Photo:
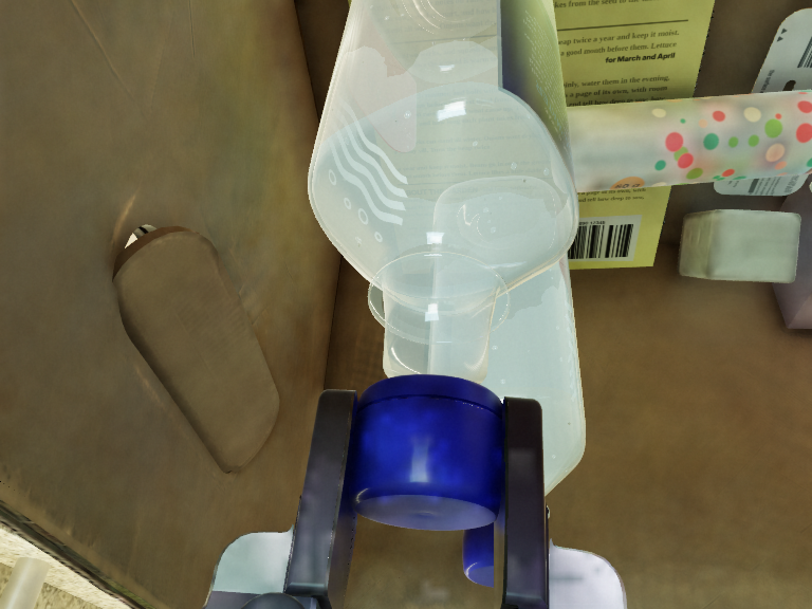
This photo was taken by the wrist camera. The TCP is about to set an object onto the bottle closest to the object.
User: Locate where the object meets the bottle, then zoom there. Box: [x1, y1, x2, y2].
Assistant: [290, 250, 600, 560]
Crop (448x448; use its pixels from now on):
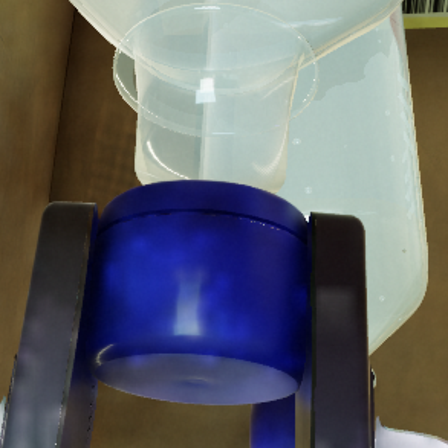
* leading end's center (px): (204, 221)
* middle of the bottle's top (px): (210, 172)
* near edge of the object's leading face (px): (207, 176)
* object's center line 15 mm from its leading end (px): (198, 328)
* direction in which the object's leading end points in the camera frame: [0.07, -0.86, 0.51]
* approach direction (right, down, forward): [0.07, -0.78, 0.63]
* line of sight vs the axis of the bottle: 56 degrees
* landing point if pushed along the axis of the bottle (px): (208, 149)
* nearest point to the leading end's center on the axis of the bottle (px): (206, 242)
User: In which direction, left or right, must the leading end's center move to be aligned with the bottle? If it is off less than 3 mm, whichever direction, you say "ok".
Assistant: ok
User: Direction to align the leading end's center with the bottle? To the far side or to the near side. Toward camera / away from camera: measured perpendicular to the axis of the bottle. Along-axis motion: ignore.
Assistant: far side
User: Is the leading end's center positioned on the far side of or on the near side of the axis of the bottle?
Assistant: near side
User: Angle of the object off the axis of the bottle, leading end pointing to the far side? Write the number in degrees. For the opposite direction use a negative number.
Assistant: -8
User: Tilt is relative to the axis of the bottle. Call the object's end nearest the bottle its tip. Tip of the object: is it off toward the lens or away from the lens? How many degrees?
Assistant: Toward the lens, 8°
